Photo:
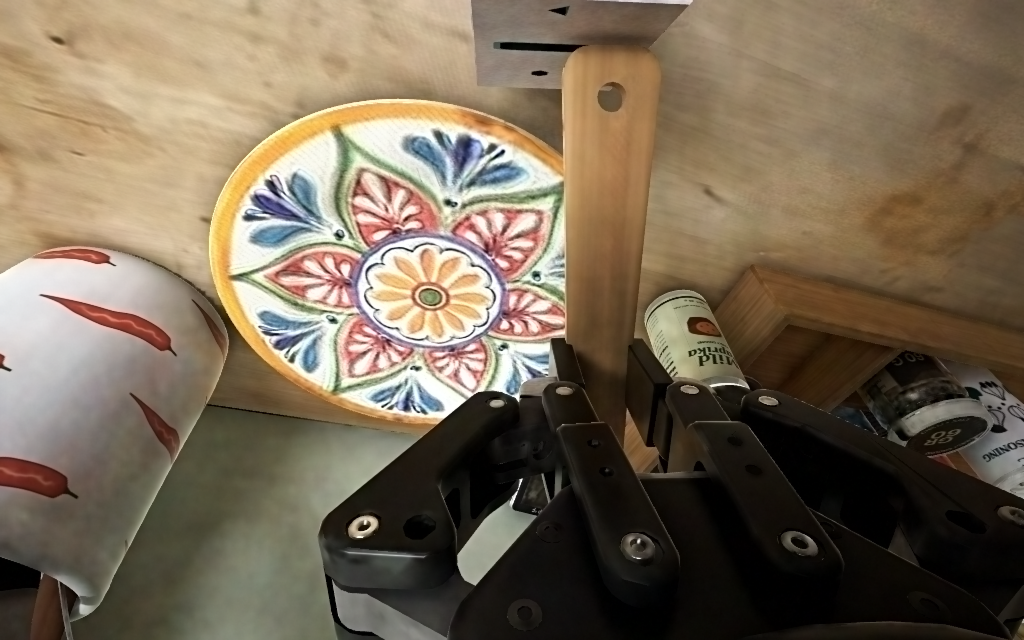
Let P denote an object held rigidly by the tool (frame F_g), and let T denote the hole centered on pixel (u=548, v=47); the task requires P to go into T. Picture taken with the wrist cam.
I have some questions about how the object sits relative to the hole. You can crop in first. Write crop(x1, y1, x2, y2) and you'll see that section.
crop(410, 0, 910, 500)
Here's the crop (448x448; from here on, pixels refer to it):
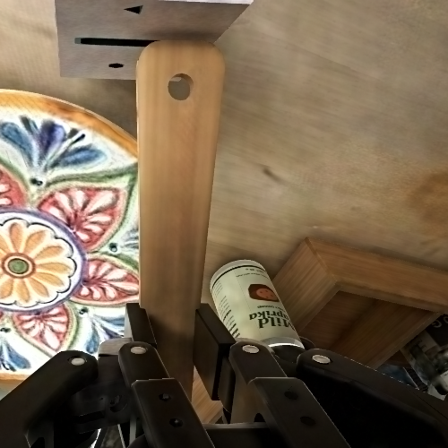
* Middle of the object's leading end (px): (181, 42)
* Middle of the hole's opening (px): (124, 42)
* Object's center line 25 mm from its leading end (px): (176, 121)
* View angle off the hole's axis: 72°
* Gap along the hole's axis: 2.1 mm
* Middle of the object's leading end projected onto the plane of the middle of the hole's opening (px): (181, 35)
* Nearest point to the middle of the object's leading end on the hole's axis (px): (123, 49)
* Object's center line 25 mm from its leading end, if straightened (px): (176, 120)
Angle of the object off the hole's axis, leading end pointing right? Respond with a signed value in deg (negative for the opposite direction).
0
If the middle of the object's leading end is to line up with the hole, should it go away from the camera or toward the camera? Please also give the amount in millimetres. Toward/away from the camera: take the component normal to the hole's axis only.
5.2 mm away
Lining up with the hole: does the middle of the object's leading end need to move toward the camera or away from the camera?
Away
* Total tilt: 3°
